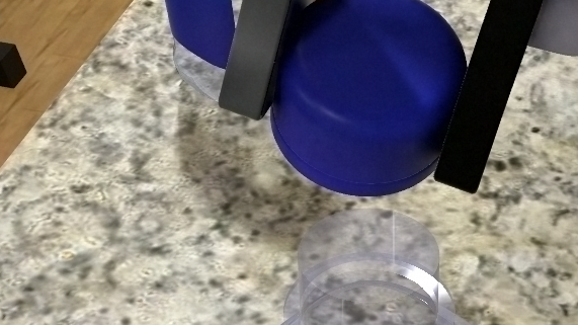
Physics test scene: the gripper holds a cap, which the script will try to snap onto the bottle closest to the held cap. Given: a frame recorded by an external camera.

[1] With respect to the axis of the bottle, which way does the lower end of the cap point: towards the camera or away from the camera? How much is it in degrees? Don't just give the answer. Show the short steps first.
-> If it were straight, the cap would be seen about 53° from end-on
It's seen about 36° from end-on
Its top leans 53 - 36 = 17° towards the camera, so its lower end points away from the camera
Answer: Away, 17°
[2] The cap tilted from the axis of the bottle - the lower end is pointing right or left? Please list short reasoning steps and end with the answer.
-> Lower end at (361, 119)
10 mm back along its center line: (369, 84)
If it were straight, that would be at (360, 70)
The difference has a component of 8.5 px right
At about 6.19 px/mm, that's 8.5 / 6.19 = 1.4 mm
Its top leans asin(1.4 / 10) = 8° that way, so its lower end points left
Answer: Left
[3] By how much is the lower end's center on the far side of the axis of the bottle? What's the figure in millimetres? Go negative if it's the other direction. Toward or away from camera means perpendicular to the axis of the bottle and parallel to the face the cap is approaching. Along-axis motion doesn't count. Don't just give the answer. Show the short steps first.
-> Lower end at (361, 119), bottle at (368, 252)
Gap along the axis ≈ 29.3 mm
Pushed straight on, it lands at (362, 248)
Its miss has a component of 3.9 px away from the camera
Scale that way ≈ 3.73 px/mm
Offset = 3.9 / 3.73 = 1.0 mm
Answer: 1.0
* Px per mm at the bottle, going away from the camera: 3.7
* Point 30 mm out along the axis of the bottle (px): (367, 120)
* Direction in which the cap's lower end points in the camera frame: [-0.07, 0.52, 0.85]
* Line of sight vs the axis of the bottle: 47°
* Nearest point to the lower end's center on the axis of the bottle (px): (367, 123)
